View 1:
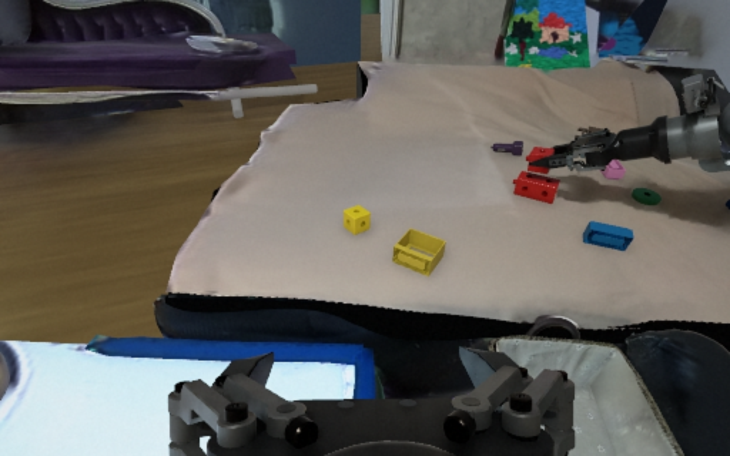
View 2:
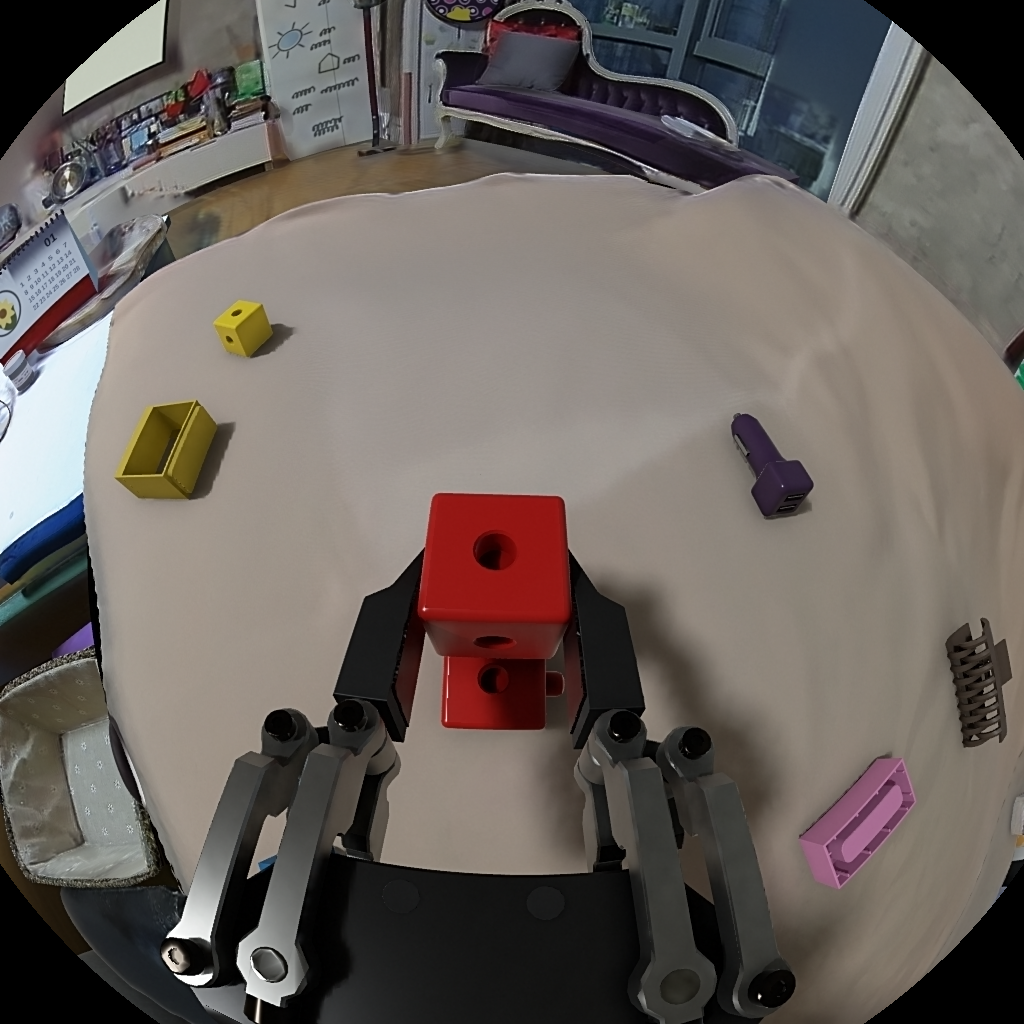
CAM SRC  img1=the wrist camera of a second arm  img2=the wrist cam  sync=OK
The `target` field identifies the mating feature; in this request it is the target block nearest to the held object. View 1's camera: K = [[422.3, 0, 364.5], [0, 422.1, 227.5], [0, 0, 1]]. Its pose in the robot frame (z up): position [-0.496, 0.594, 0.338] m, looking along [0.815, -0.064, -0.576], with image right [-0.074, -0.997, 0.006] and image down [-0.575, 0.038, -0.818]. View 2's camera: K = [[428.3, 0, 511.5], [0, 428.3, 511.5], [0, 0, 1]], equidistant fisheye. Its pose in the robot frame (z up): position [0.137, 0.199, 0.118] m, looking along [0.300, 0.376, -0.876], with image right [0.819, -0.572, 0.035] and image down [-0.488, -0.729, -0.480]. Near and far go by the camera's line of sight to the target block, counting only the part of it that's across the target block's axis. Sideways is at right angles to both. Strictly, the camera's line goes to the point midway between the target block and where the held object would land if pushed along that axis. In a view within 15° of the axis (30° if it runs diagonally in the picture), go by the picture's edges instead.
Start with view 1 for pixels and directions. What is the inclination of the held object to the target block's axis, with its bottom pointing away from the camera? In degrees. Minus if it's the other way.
0
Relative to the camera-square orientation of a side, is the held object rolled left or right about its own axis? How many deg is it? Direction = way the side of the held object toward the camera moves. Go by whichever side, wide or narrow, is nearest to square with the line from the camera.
Can't tell exactly from this view: probably between 37° left and 5° left. A closer look or another angle would help.
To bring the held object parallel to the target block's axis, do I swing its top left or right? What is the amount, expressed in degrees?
6° right
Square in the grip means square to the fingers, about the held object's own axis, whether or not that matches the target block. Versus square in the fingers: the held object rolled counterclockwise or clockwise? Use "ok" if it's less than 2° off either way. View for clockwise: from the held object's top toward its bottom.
ok
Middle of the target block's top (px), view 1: (538, 178)
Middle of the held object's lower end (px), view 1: (539, 169)
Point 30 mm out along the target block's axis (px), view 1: (542, 163)
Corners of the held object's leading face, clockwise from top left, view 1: (531, 164), (551, 166), (547, 174), (527, 171)
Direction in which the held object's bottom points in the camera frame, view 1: [0.08, 0.84, 0.53]
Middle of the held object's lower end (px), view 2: (496, 605)
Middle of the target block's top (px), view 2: (496, 628)
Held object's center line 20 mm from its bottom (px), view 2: (496, 577)
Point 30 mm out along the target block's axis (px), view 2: (496, 603)
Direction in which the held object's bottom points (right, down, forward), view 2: [-0.03, 0.57, 0.82]
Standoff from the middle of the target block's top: 0.018 m
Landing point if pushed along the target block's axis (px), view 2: (496, 619)
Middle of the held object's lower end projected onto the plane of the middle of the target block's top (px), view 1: (537, 178)
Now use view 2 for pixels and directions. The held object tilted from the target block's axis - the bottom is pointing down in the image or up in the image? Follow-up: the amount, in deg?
6° down
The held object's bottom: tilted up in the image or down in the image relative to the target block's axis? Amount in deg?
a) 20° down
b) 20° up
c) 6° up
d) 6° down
d
